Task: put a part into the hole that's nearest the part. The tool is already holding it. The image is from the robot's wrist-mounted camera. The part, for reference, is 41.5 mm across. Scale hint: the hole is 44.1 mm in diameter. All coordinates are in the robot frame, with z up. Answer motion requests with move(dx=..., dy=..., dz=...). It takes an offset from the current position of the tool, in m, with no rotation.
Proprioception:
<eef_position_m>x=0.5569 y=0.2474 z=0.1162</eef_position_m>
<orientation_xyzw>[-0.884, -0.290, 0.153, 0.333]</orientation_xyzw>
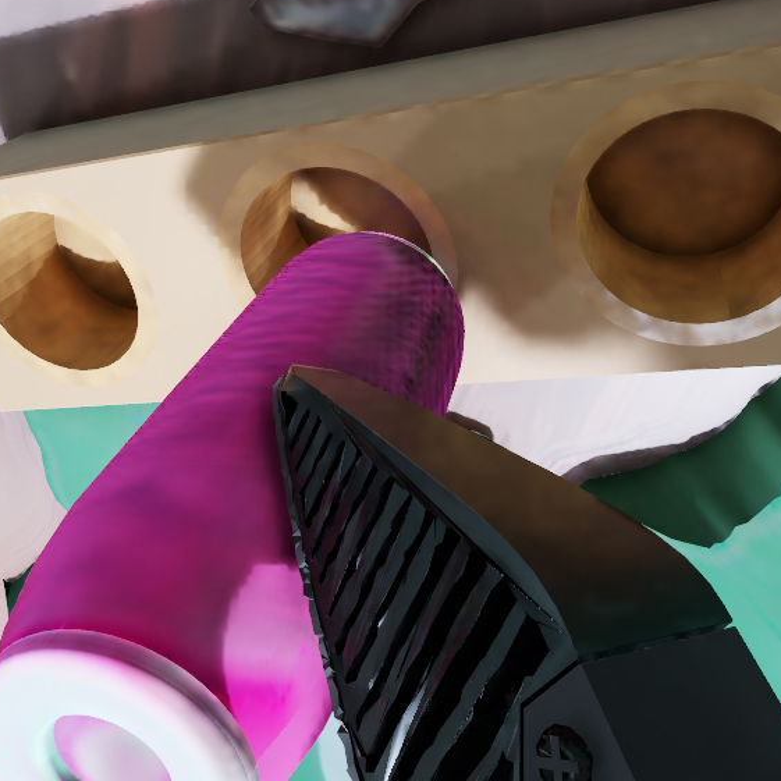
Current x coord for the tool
0.5569 m

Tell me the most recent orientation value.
[-0.884, -0.290, 0.153, 0.333]

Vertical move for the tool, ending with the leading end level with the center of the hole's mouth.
move(dx=0.0000, dy=0.0000, dz=-0.0045)

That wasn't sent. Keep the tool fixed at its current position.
move(dx=0.0000, dy=0.0000, dz=0.0000)
